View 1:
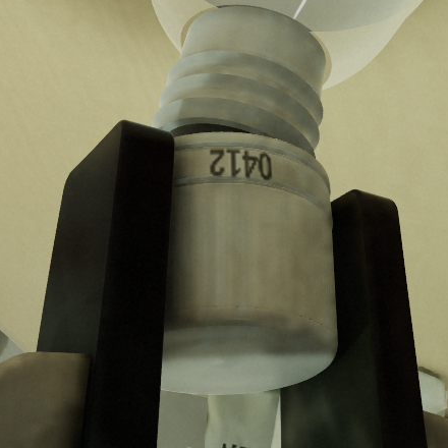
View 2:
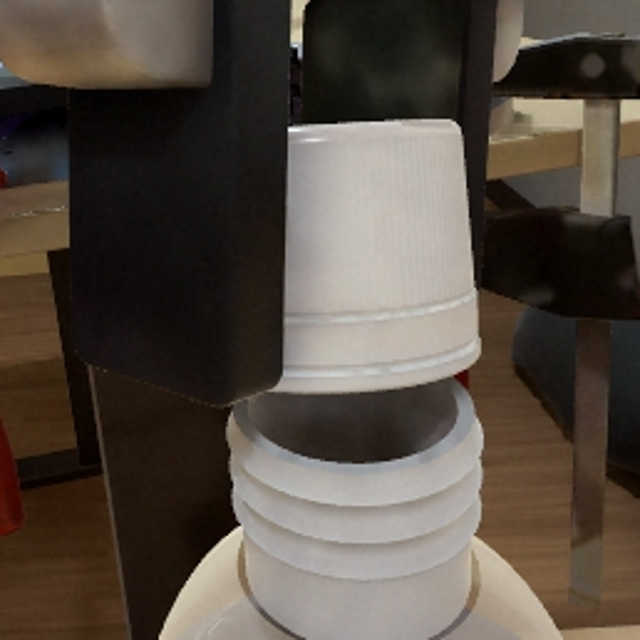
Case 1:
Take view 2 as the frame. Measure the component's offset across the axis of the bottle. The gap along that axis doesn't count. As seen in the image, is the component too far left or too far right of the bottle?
Too far left
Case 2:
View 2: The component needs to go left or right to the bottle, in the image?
Right
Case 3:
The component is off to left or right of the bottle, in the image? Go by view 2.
Left
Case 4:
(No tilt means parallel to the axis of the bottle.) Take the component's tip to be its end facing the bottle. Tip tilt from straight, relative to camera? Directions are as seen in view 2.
14° toward the camera.
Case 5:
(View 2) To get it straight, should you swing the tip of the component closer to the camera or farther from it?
farther
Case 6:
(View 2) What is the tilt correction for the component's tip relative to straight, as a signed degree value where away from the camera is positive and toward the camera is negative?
+14°
